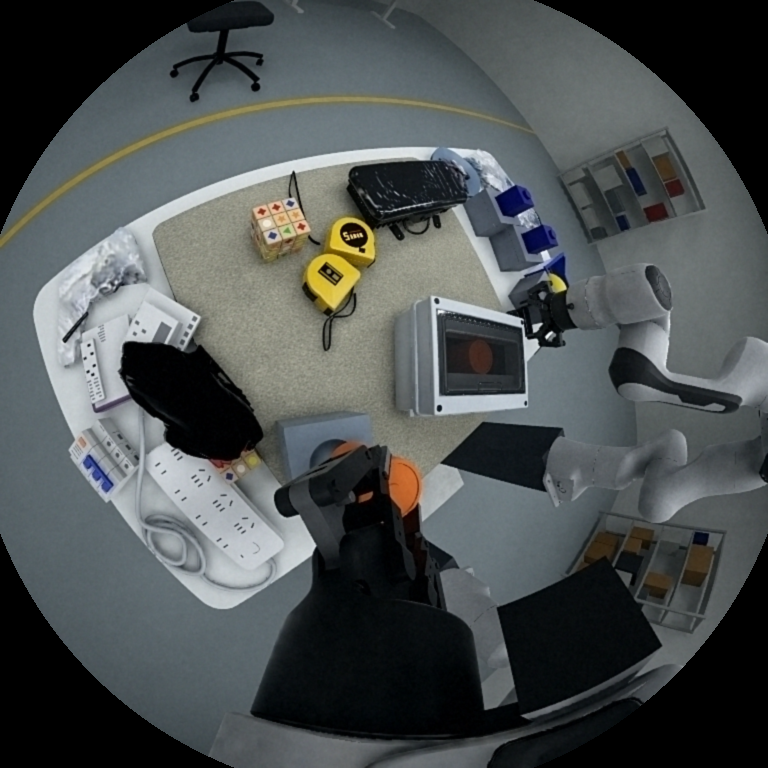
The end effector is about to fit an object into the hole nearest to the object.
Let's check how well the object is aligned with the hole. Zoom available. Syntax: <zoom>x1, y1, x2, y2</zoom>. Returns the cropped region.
<zoom>280, 380, 450, 550</zoom>
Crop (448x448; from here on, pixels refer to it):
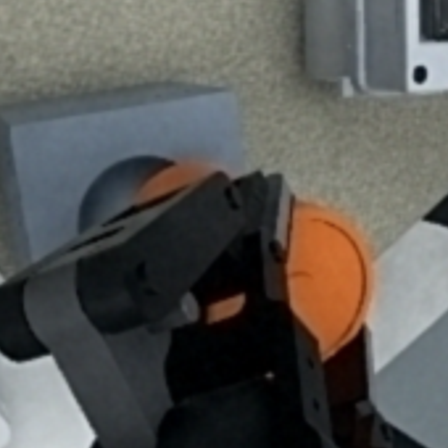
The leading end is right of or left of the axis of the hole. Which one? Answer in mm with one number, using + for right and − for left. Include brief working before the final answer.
Leading end at [191, 227], hole at [144, 222]
Gap along the axis ≈ 26.7 mm
Pushed straight in, it lands at [166, 212]
Its miss has a component of 22.7 px right
Scale that way ≈ 2.45 px/mm
Offset = 22.7 / 2.45 = 9.3 mm
So: 9.3
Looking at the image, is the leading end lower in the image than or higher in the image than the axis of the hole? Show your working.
Leading end at [191, 227], hole at [144, 222]
Gap along the axis ≈ 26.7 mm
Pushed straight in, it lands at [166, 212]
Its miss has a component of 8.5 px up in the image
Scale that way ≈ 2.48 px/mm
Offset = 8.5 / 2.48 = 3.4 mm
So: higher
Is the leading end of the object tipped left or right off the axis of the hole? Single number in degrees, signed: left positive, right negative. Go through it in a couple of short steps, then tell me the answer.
Leading end at [191, 227]
50 mm back along its center line: [249, 265]
If it were straight, that would be at [252, 264]
The difference has a component of 3.0 px left
At about 3.06 px/mm, that's 3.0 / 3.06 = 1.0 mm
Its back end leans asin(1.0 / 50) = 1° that way, so its leading end points right
So: -1
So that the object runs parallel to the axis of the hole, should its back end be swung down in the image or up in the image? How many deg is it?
0°
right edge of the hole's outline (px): [207, 216]
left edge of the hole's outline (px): [77, 227]
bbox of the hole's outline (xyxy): [78, 156, 206, 286]
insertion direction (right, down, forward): [-0.46, 0.04, 0.89]
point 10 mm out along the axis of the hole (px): [152, 228]
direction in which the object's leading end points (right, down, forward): [-0.44, 0.04, 0.90]
